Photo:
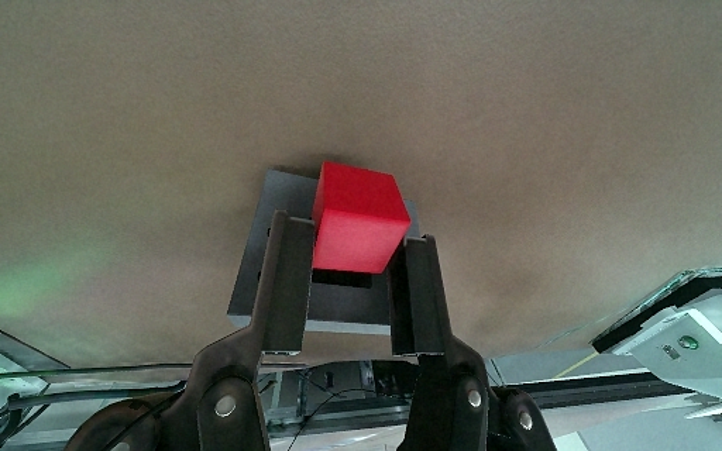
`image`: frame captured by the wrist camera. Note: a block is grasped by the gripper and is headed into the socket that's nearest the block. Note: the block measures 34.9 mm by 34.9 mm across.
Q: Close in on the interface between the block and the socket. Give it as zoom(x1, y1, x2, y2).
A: zoom(260, 170, 410, 320)
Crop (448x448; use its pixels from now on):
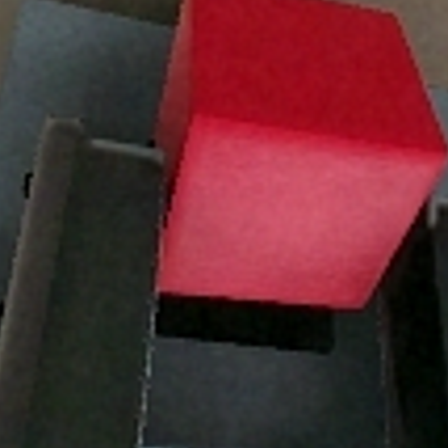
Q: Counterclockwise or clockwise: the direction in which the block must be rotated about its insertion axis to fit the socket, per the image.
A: clockwise
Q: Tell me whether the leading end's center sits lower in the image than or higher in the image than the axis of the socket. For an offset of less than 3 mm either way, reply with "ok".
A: ok
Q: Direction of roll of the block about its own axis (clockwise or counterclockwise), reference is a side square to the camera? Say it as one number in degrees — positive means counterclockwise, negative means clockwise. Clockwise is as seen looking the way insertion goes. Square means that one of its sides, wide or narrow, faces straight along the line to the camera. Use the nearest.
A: 19
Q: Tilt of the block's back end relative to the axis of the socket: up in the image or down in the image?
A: up
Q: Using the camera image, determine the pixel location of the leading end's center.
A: (252, 220)
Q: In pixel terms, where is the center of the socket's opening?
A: (237, 242)
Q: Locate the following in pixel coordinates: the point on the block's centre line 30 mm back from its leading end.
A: (302, 81)
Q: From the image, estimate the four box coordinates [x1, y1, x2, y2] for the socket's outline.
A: [119, 137, 333, 355]
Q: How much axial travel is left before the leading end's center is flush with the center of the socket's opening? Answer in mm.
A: 11 mm
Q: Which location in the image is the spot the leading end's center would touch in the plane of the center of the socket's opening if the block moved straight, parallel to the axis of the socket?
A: (236, 244)
